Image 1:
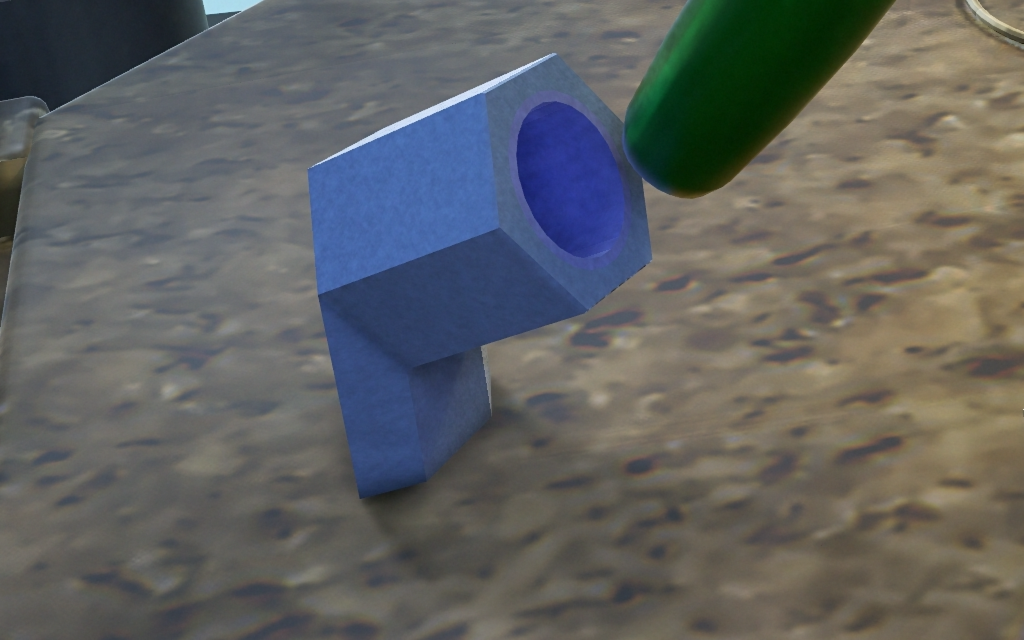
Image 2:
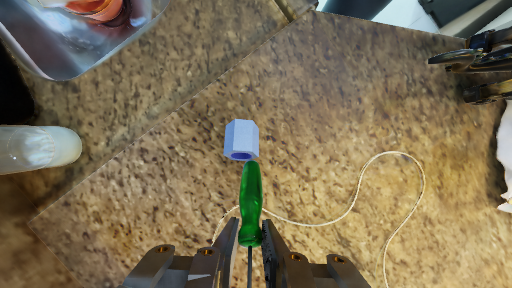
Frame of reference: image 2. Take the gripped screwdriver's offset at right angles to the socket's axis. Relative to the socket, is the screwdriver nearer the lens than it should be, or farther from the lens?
Farther

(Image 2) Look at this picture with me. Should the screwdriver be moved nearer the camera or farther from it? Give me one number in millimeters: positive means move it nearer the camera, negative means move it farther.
+5.9 mm

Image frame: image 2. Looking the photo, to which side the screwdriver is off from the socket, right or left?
Right

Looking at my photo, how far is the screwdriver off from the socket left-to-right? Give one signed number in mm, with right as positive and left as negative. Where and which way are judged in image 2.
+12.3 mm

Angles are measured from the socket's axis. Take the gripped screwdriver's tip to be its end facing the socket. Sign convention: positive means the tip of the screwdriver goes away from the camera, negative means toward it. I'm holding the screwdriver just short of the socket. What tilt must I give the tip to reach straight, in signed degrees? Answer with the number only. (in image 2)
-27

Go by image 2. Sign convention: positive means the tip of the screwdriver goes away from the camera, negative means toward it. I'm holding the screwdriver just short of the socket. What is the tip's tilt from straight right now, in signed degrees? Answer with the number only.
27

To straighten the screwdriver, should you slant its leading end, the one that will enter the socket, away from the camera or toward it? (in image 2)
toward
